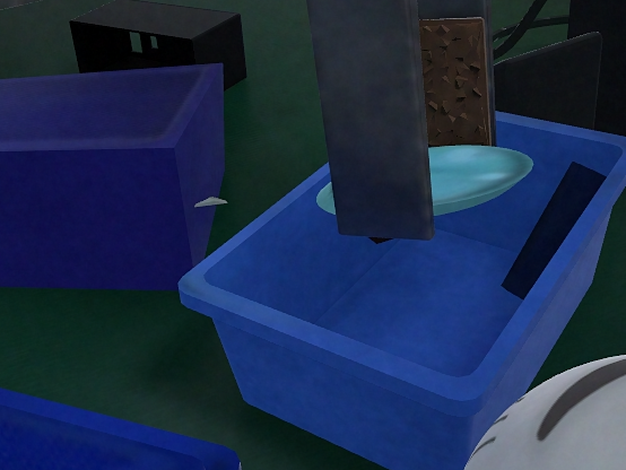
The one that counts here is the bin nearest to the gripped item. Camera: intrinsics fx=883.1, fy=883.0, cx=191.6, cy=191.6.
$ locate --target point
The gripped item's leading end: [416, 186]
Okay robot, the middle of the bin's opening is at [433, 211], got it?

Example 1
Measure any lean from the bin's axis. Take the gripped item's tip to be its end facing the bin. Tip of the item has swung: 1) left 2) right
2

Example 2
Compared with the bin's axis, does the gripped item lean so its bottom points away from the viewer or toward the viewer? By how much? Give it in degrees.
toward, 11°
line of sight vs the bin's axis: 59°
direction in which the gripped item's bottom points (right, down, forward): [0.18, 0.94, 0.29]
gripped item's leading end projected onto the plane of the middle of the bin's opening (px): [416, 213]
